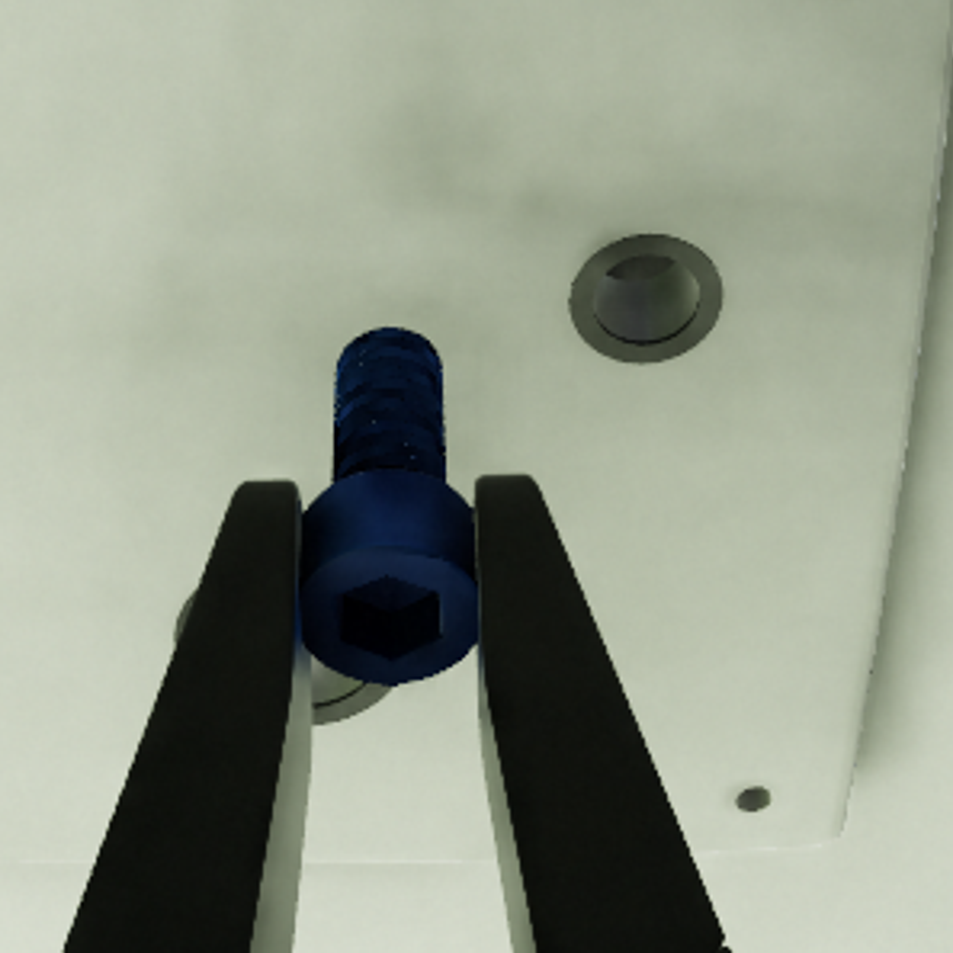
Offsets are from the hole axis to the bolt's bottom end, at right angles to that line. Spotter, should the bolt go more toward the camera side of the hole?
No
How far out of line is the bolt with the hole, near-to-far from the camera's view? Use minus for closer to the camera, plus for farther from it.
-2.8 mm
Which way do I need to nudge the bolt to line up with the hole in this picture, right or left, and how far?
Right, 20.7 mm
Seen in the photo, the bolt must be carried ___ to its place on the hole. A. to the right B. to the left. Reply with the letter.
A
